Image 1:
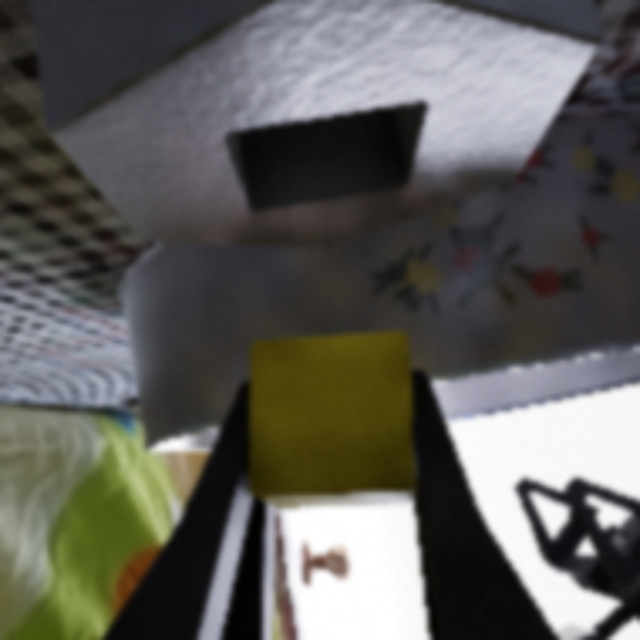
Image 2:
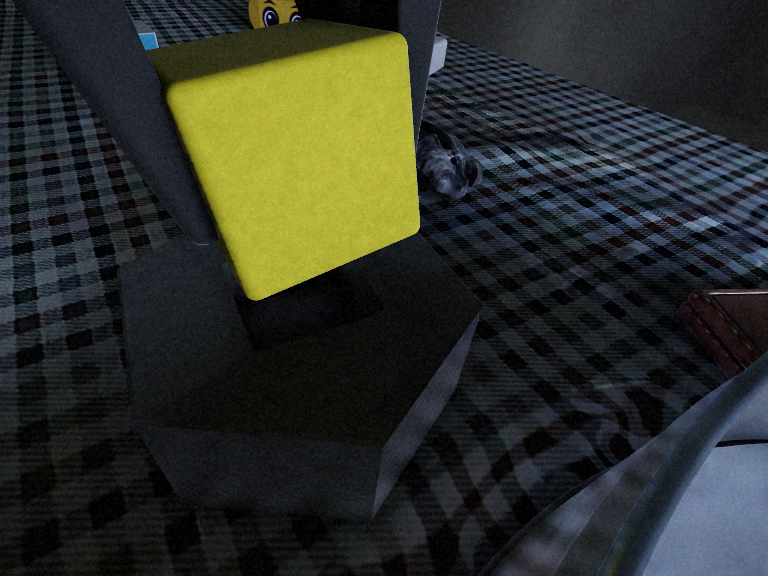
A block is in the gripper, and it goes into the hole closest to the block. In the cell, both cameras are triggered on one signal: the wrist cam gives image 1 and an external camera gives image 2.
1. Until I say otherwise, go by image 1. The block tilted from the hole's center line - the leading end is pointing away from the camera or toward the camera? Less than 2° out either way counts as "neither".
Away

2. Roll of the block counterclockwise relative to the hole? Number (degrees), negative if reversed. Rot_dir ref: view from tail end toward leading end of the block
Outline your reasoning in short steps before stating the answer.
Across its leading end, its midline runs from (264, 361) to (407, 352)
Matched to the hole, that would run from (263, 359) to (407, 354)
So it's rolled about 5° counterclockwise
Answer: 5

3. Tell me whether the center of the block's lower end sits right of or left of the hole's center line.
Left

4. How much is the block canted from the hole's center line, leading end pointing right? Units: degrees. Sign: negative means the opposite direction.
7

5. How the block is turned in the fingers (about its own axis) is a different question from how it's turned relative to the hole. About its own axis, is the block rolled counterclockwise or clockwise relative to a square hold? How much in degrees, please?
0°

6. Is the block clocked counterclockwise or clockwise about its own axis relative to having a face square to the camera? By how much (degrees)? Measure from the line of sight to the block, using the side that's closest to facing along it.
Counterclockwise, 5°

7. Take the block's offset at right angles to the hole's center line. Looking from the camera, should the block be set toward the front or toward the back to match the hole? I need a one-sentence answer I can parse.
It should be set toward the front.

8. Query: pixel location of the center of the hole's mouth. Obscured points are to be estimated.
(327, 163)

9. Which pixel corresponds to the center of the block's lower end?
(335, 356)

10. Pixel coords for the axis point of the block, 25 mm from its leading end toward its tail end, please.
(339, 489)

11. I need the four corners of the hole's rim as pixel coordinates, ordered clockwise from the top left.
(222, 132), (430, 99), (407, 187), (249, 212)

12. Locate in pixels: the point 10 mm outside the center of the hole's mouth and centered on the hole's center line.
(337, 220)

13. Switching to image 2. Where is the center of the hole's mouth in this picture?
(300, 285)

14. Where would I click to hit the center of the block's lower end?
(306, 229)

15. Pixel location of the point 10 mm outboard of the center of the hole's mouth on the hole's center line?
(298, 252)

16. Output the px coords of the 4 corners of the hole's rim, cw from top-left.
(221, 262), (336, 236), (386, 310), (253, 352)

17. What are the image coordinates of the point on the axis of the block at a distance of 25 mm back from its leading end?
(264, 59)

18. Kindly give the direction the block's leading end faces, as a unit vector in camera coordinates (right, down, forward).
[0.10, 0.77, 0.63]

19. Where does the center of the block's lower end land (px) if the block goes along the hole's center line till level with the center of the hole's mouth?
(312, 345)

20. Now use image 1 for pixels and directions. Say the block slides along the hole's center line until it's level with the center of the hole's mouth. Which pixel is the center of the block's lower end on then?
(310, 209)
